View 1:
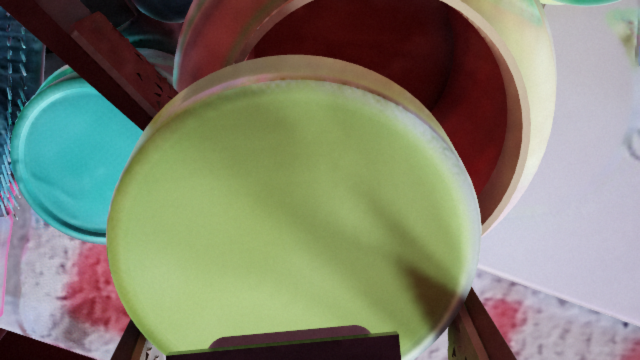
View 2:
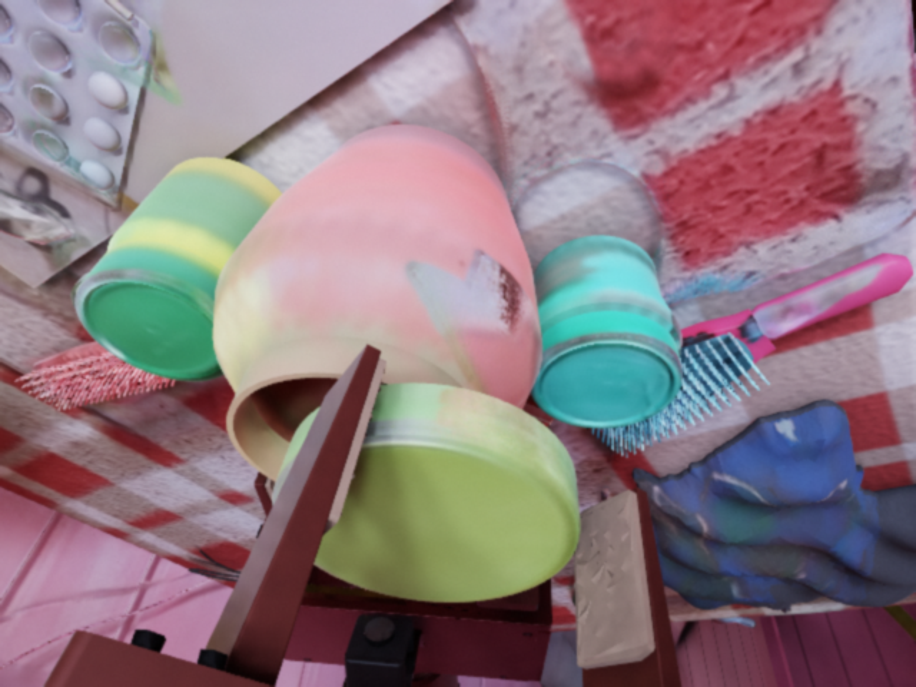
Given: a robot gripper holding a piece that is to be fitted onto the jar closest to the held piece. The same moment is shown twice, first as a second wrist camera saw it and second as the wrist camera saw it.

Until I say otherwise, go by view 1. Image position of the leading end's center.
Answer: [295, 223]
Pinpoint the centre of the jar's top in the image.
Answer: [372, 141]
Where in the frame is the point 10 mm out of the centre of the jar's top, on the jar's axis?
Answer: [375, 153]
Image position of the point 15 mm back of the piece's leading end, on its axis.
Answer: [296, 256]
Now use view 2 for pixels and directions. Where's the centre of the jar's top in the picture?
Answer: [352, 452]
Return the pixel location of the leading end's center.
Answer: [430, 484]
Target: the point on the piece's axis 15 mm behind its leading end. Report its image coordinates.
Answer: [424, 530]
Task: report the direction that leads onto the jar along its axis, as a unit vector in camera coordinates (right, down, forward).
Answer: [0.09, -0.73, 0.68]
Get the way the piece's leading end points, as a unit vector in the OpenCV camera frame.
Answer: [0.08, -0.65, 0.76]
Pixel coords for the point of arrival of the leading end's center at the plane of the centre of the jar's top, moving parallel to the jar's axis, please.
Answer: [435, 455]
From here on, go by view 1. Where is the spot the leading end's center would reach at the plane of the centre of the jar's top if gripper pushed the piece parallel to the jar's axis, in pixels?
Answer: [297, 207]
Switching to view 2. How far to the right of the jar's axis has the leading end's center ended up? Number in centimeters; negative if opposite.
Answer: 2.51
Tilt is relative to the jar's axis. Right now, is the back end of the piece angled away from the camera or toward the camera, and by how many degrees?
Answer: Toward the camera, 7 degrees
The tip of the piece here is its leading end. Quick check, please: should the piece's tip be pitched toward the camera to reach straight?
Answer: Yes
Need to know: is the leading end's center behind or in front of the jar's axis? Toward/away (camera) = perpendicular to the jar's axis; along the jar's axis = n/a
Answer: In front
